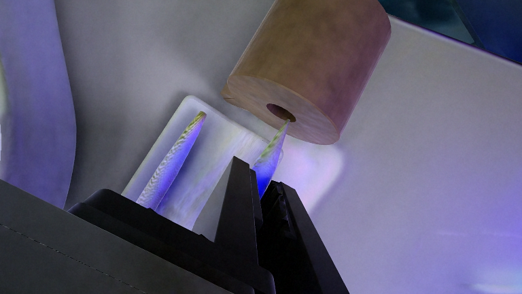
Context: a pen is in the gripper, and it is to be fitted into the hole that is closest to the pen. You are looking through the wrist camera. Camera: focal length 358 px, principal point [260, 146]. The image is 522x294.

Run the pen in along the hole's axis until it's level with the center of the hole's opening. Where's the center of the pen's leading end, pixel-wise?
[289, 117]
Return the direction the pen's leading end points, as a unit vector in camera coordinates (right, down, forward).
[0.44, -0.86, 0.26]
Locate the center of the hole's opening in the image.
[281, 113]
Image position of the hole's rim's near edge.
[283, 108]
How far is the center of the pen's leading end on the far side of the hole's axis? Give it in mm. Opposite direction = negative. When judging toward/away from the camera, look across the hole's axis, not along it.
-0.4
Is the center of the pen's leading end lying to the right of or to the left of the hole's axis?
right
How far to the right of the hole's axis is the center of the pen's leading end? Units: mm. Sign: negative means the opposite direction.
3.9
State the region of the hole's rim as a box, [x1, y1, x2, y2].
[266, 103, 296, 122]
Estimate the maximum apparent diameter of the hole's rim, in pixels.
34
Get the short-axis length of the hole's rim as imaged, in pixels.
10
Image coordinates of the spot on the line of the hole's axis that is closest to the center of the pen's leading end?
[280, 115]
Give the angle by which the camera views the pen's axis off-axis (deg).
69.2
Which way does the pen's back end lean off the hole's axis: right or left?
right
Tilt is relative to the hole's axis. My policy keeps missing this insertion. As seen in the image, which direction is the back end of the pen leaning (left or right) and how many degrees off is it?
Right, 1.8 degrees
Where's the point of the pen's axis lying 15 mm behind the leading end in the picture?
[272, 152]
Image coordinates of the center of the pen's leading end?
[288, 119]
